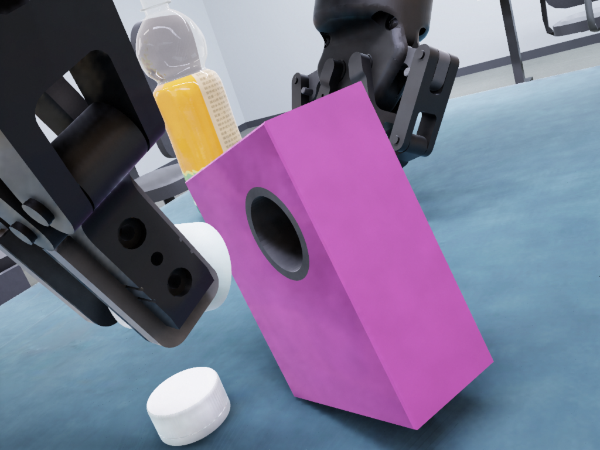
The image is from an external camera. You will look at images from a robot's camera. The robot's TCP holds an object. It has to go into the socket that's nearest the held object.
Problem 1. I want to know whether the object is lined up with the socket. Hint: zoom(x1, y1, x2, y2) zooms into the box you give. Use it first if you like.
zoom(120, 160, 340, 380)
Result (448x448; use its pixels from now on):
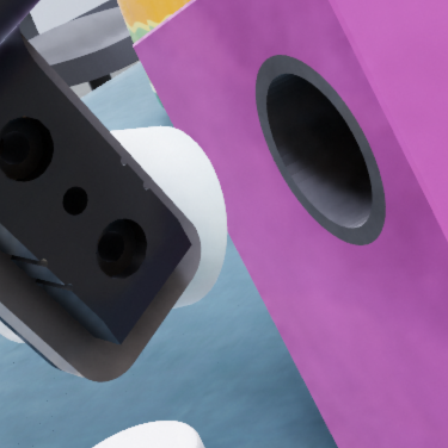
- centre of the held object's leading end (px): (170,215)
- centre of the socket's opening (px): (317,151)
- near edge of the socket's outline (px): (352,133)
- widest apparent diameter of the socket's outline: 171 px
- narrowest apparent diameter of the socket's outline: 75 px
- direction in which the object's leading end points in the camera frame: [0.70, -0.08, 0.71]
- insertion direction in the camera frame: [0.77, -0.43, 0.48]
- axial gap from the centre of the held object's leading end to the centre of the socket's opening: 25 mm
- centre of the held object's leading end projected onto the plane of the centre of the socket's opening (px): (316,137)
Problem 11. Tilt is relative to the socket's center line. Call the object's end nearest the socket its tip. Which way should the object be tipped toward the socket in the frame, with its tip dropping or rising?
rising
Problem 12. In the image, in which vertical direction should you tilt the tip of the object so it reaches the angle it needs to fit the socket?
Up
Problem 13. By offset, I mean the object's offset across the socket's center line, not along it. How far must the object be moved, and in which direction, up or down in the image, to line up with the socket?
2 mm down
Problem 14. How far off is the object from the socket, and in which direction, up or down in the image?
2 mm up
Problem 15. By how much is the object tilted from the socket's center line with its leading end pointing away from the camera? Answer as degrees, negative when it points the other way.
19
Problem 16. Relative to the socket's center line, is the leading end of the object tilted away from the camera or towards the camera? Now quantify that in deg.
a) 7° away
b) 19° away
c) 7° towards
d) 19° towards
b
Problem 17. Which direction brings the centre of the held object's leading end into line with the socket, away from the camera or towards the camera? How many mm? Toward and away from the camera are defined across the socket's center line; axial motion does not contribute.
away, 2 mm
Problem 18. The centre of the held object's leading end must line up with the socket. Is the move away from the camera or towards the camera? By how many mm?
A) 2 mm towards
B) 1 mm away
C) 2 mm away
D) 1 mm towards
C
